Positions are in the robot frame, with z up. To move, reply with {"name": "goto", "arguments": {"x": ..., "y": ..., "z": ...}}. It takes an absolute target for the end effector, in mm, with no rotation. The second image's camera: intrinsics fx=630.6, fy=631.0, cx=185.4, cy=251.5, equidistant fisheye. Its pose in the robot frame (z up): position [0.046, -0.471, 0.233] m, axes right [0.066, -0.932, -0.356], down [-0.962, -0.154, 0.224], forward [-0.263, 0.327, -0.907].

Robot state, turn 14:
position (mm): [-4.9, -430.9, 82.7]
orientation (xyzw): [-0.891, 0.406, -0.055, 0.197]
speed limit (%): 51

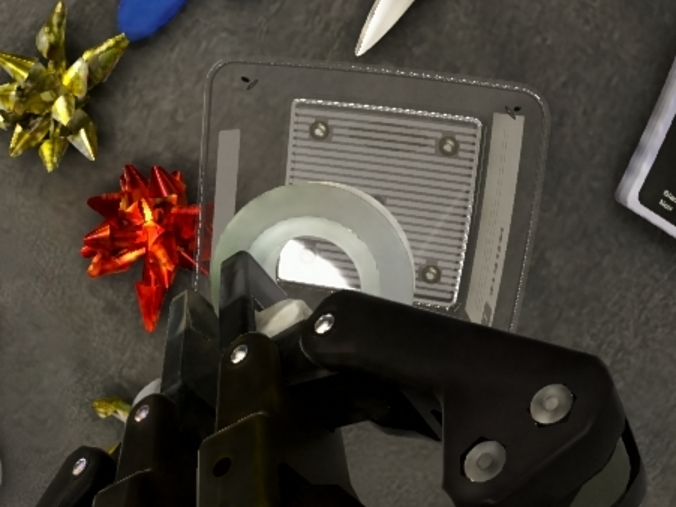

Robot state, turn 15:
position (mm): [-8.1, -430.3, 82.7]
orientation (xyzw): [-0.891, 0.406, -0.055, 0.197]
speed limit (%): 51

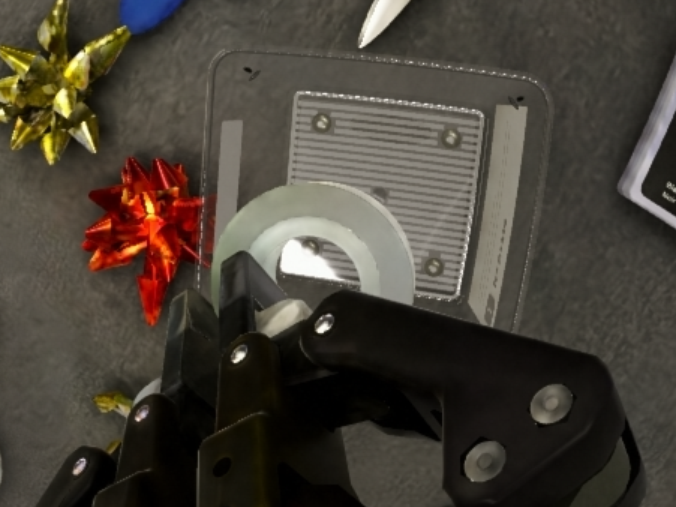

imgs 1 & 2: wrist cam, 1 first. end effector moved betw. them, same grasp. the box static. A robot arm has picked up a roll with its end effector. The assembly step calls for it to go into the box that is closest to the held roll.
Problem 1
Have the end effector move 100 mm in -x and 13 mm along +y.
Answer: {"name": "goto", "arguments": {"x": -108.1, "y": -417.3, "z": 82.7}}
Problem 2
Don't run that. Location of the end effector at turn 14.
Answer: [-4.9, -430.9, 82.7]
